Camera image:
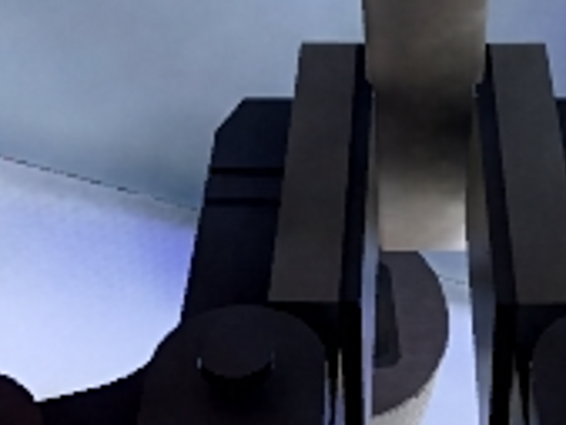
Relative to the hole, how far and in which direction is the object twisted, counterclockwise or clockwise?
It's twisted 6° clockwise.
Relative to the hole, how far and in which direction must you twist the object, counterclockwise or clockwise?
Twist it 6° counterclockwise.
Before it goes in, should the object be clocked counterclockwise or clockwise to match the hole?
counterclockwise
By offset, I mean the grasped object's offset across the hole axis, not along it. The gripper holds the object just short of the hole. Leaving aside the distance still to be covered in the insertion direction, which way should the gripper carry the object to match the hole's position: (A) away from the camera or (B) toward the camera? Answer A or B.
B
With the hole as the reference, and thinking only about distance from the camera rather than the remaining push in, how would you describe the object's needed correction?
Closer to the camera
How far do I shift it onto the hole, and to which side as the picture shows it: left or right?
7.0 mm to the left
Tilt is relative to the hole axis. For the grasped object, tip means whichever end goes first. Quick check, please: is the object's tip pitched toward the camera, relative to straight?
No
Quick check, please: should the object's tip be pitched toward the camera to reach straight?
Yes
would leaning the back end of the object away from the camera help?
yes
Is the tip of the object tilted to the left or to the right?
The tip is tilted to the right.
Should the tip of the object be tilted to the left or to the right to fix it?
The tip should be tilted to the left.
